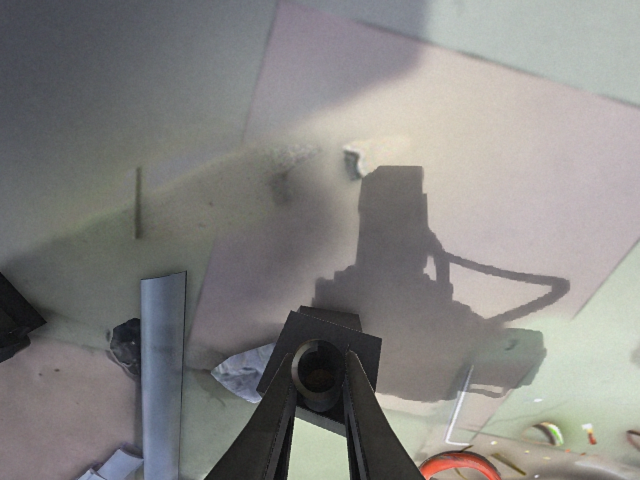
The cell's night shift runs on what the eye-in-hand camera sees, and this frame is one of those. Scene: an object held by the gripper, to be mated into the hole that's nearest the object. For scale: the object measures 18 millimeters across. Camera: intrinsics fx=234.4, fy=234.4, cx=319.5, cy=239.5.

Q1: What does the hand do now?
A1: Tilt the object's rear end 2° right and 3° toward the top of the picture, pivoting on its leading end. Shift the object 2.8 mm left and 11.0 mm toward the top of the picture. Then push it straight in.

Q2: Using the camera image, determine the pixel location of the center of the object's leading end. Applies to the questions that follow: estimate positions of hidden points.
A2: (320, 386)

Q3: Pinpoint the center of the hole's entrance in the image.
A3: (314, 361)

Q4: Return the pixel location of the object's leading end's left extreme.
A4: (300, 386)

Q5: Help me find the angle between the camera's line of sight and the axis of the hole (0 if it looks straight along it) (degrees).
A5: 17°

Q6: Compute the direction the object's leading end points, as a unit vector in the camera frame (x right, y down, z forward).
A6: [0.02, 0.65, 0.76]

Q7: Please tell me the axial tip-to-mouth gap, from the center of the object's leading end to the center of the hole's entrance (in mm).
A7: 1.7 mm

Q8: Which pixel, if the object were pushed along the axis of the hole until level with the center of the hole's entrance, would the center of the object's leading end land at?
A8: (320, 387)
